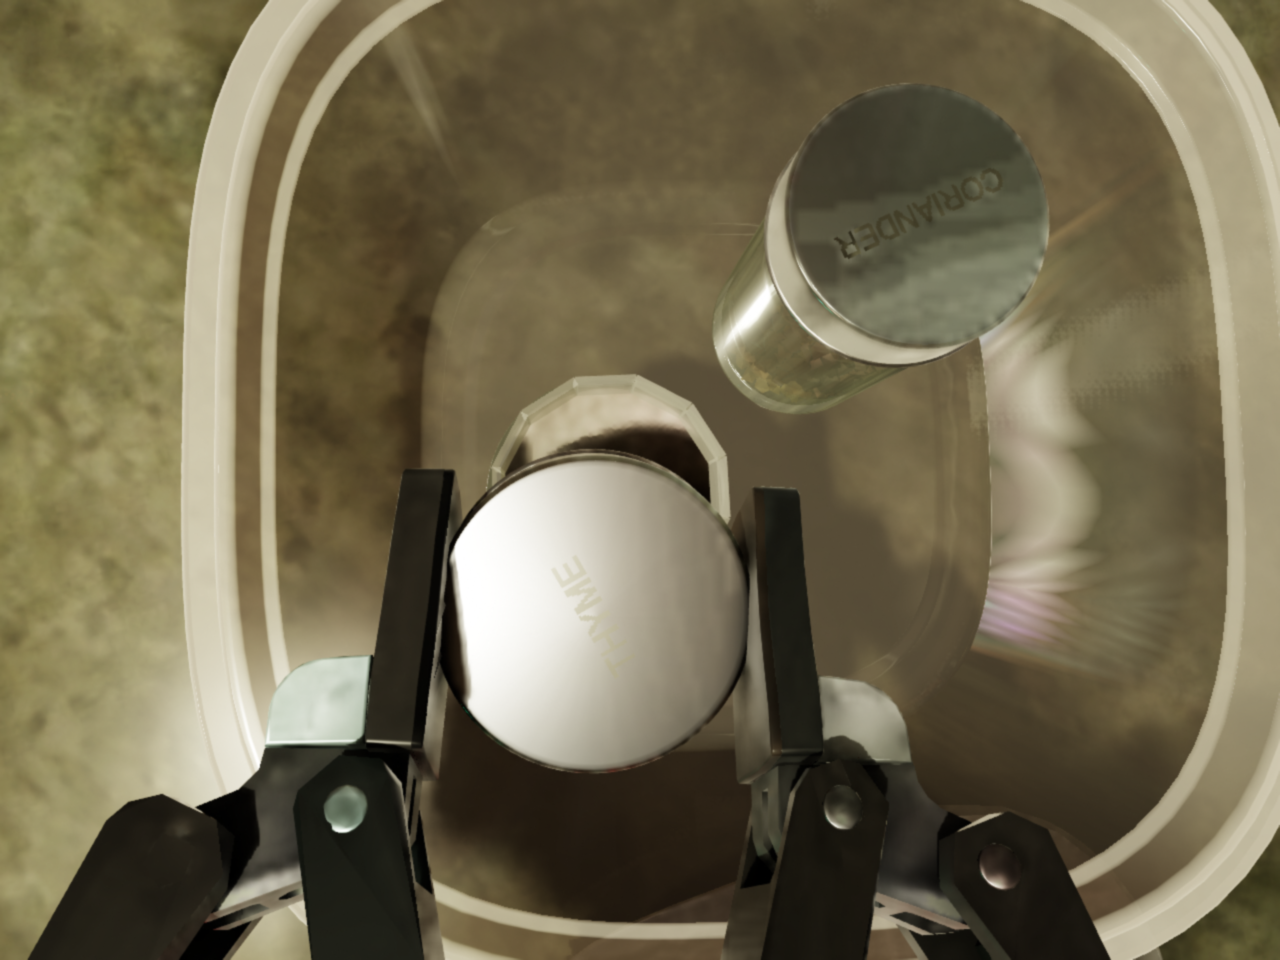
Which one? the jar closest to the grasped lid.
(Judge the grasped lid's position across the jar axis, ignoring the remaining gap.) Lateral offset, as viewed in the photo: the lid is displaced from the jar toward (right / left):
Left

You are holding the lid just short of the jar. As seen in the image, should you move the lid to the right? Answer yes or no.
Yes

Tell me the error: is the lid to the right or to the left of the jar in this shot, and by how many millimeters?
To the left, 3.0 millimeters

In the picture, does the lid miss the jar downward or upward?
It misses downward in the picture.

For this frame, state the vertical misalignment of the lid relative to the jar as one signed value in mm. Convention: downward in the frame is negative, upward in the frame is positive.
-16.1 mm

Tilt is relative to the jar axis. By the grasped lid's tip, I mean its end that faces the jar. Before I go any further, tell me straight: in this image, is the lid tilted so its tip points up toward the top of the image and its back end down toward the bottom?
Yes

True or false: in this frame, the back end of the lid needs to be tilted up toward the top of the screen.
True

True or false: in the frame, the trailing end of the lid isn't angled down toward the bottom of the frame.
False
